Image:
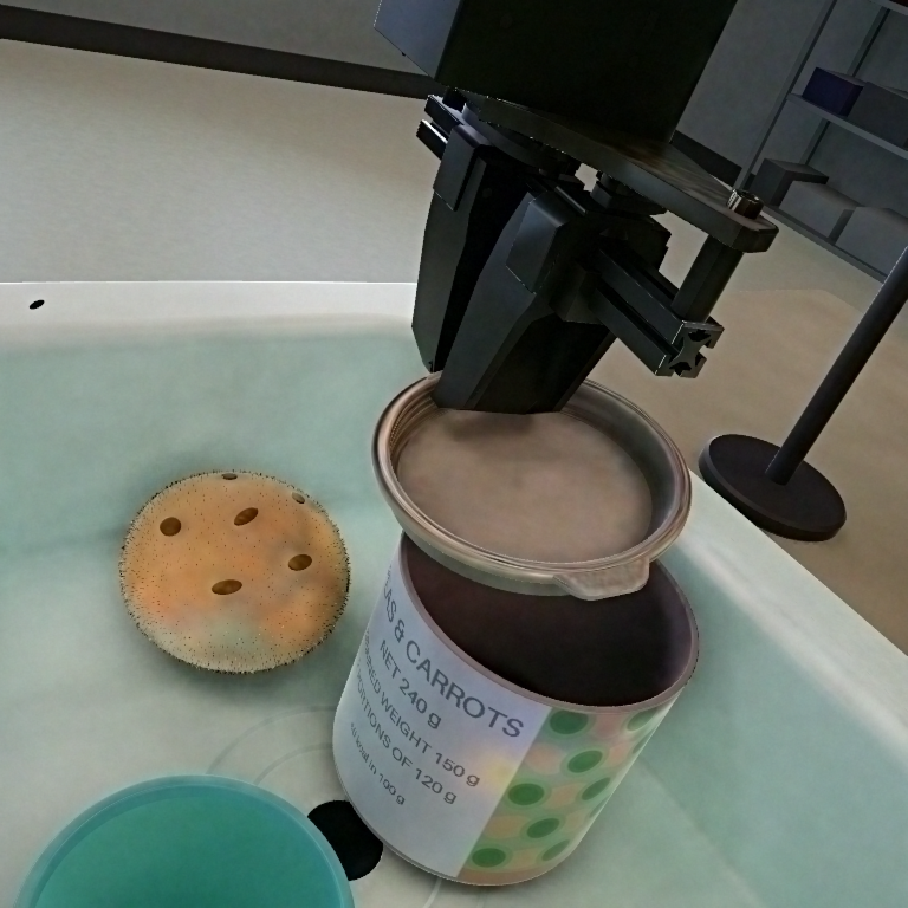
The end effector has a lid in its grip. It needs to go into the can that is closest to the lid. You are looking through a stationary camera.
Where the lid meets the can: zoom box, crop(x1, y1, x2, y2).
crop(240, 330, 790, 880)
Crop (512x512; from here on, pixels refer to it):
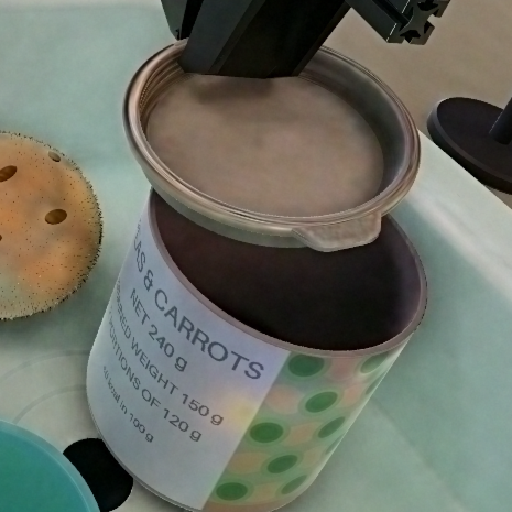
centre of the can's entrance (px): (290, 236)
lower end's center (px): (265, 147)
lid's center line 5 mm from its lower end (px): (269, 130)
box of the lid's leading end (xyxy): [134, 67, 394, 248]
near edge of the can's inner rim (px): (251, 327)
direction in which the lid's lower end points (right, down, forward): [-0.12, 0.75, 0.64]
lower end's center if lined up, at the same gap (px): (305, 206)
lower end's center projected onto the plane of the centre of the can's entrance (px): (252, 176)

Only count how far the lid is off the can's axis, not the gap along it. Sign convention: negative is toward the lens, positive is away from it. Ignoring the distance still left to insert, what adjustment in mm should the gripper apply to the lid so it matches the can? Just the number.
-13.7

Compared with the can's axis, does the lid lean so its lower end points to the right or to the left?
right

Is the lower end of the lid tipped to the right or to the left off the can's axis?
right

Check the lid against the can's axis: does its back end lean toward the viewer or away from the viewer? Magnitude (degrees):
9.5° toward
